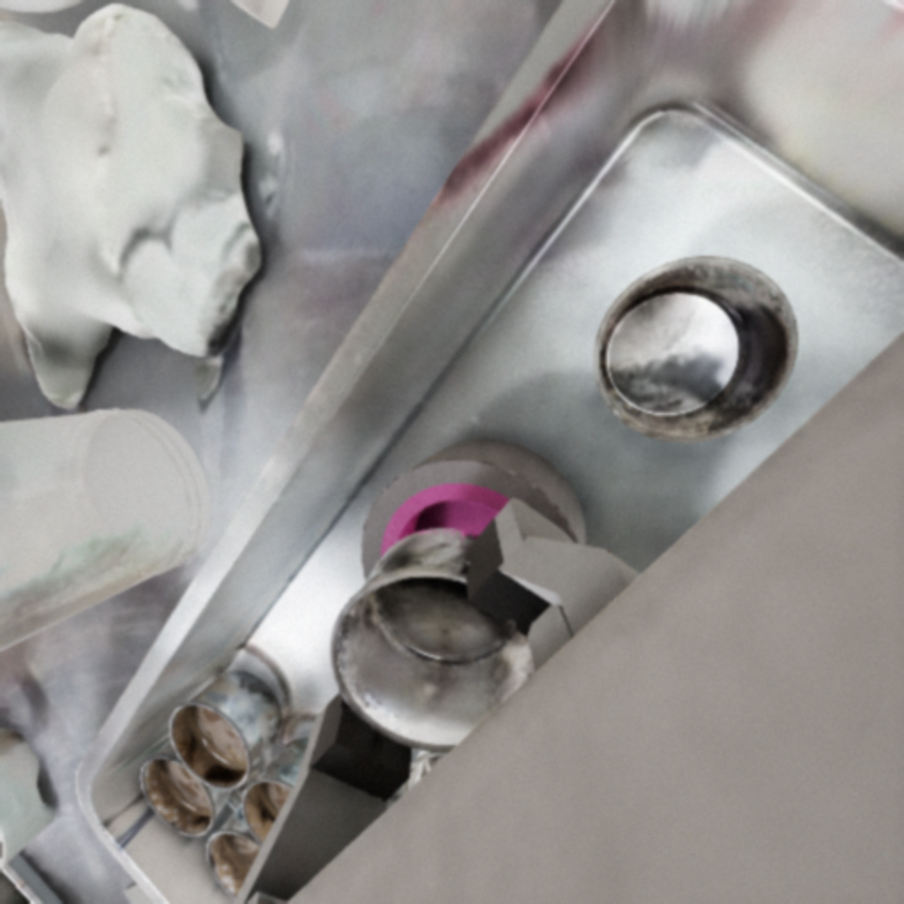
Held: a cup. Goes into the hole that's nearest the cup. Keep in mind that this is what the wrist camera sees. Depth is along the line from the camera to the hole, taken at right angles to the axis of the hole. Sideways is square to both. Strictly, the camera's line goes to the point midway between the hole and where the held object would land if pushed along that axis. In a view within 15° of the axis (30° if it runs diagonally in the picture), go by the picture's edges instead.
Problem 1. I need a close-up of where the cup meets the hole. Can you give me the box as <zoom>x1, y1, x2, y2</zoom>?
<zoom>300, 430, 610, 740</zoom>
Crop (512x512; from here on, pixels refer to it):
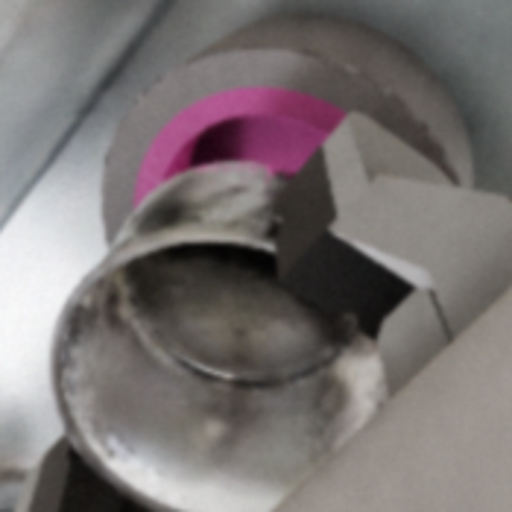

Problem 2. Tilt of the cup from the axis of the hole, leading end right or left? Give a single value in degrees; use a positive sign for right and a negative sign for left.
-11.1

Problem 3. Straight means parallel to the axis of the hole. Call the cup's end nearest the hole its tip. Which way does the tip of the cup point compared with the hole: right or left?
Left

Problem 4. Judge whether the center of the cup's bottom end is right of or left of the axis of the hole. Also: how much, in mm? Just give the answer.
0 mm

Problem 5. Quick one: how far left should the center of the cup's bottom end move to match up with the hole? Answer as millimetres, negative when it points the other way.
0

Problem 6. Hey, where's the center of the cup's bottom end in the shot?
[245, 275]

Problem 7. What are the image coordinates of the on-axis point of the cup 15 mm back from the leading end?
[231, 342]

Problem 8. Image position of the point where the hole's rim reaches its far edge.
[219, 322]

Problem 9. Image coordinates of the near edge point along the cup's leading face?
[304, 172]

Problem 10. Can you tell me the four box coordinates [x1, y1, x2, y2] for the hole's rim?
[157, 114, 397, 345]

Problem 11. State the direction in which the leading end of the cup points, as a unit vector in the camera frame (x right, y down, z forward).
[0.11, -0.26, 0.96]

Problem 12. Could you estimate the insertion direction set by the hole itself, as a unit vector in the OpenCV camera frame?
[0.29, -0.20, 0.94]

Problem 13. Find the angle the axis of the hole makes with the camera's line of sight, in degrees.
31.2

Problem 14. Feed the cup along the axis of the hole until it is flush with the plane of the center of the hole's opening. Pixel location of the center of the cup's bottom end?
[269, 233]
